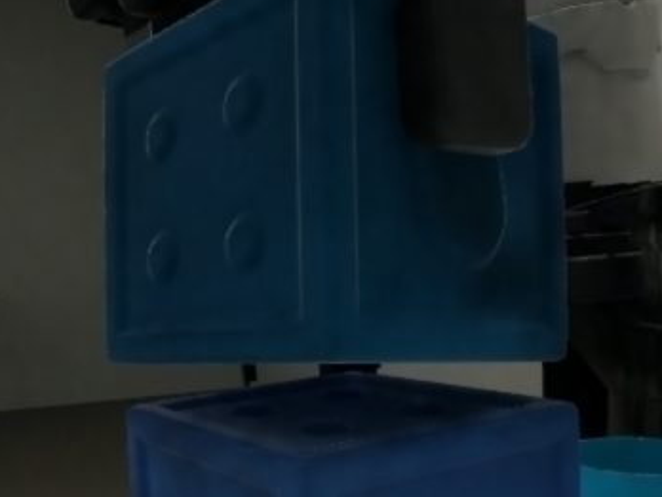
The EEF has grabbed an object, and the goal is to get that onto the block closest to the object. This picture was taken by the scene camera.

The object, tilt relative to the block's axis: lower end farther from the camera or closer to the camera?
closer
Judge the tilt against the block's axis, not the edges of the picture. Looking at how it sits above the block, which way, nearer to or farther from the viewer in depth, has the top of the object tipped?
Away from the viewer
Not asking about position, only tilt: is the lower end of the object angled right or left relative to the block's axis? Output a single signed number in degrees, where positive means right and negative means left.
-2.2
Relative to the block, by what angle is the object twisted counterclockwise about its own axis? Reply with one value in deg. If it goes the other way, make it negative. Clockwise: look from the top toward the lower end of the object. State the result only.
7.8
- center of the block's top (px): [333, 402]
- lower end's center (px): [326, 363]
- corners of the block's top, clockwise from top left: [121, 405], [354, 368], [584, 399], [298, 462]
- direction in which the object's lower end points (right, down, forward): [0.01, 1.00, -0.03]
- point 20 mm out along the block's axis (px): [327, 284]
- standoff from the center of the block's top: 7 mm
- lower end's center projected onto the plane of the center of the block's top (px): [328, 403]
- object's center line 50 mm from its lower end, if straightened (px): [309, 57]
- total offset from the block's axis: 1 mm
